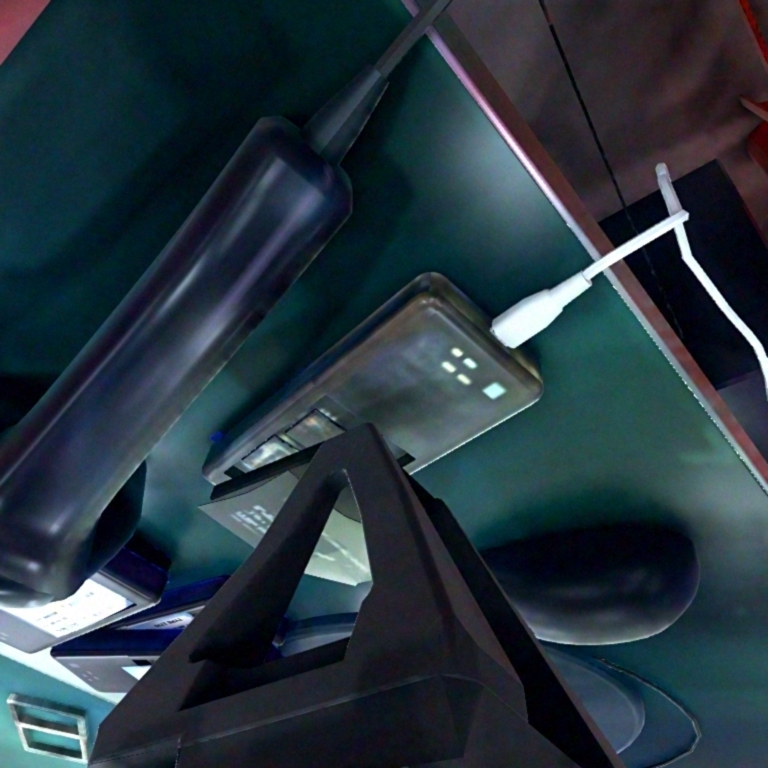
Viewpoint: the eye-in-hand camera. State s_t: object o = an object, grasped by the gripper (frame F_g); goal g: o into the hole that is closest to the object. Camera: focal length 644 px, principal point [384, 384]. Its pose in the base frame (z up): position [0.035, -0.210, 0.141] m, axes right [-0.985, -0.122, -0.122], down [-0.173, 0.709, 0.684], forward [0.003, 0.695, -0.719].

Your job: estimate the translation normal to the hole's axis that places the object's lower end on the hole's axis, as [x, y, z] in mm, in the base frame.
[5.7, 19.3, 0.0]
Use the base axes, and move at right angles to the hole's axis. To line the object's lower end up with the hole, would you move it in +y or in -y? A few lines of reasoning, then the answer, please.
Move right ≈ -3.9 mm, along [-1.00, 0.09, 0.00]
Move away from the camera ≈ 19.7 mm, along [0.09, 1.00, 0.00]
y: -3.9 × 0.09 + 19.7 × 1.0 = 19.3 mm
=> +y
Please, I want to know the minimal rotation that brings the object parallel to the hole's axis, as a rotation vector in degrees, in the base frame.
[2, 0, 0]
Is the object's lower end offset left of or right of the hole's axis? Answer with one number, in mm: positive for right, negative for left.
+3.9
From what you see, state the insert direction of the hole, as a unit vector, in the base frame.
[0.00, 0.00, -1.00]
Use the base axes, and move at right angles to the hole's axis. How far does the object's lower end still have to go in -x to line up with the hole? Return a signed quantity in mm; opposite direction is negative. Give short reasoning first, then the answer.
Move right ≈ -3.9 mm, along [-1.00, 0.09, 0.00]
Move away from the camera ≈ 19.7 mm, along [0.09, 1.00, 0.00]
x: -3.9 × -1.0 + 19.7 × 0.09 = 5.7 mm
=> -5.7
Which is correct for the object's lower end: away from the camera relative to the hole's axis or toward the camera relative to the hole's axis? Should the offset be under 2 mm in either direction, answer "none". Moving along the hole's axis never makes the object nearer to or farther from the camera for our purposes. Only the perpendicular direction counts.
Toward
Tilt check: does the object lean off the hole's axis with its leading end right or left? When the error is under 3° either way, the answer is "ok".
ok
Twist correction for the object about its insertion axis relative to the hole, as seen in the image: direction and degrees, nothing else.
counterclockwise 11°
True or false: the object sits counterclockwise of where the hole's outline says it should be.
False.
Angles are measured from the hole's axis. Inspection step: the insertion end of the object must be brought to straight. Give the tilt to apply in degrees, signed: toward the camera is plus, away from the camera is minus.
-2°
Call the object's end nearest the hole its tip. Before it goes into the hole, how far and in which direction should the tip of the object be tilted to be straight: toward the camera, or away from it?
2° away from the camera
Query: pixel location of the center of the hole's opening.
[315, 466]
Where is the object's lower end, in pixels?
[322, 491]
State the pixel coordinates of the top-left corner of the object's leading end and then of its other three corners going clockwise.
[213, 484], [359, 424], [438, 499], [294, 543]
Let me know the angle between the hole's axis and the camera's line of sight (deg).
52
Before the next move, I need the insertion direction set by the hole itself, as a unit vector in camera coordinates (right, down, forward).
[0.12, -0.68, 0.72]
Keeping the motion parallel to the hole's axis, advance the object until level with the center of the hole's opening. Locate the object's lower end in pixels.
[337, 429]
